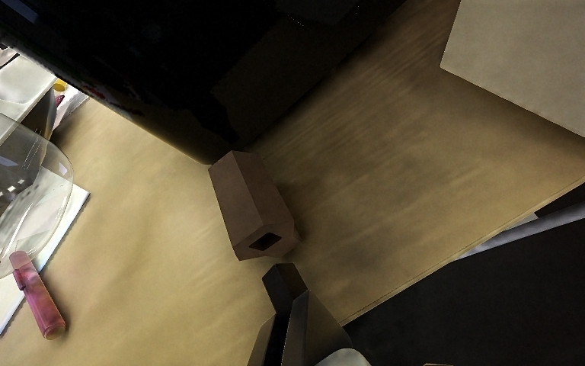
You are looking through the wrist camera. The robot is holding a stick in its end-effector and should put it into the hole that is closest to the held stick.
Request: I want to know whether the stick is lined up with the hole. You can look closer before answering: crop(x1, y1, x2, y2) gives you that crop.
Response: crop(210, 210, 320, 320)
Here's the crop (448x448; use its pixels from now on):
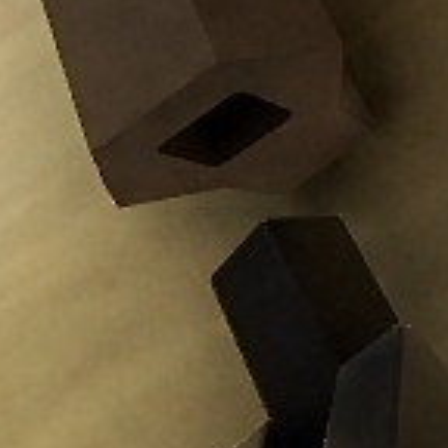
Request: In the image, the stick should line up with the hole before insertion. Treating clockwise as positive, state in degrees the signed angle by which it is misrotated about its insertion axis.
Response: -17°
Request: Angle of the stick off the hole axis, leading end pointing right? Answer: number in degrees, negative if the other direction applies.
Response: -3
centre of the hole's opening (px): (227, 131)
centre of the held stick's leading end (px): (274, 241)
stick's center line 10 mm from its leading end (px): (323, 340)
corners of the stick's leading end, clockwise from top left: (262, 214), (341, 207), (285, 266), (203, 278)
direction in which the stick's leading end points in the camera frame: [-0.48, -0.64, 0.60]
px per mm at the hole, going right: 10.0
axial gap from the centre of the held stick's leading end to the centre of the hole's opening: 12.2 mm
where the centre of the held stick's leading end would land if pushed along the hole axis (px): (228, 131)
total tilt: 5°
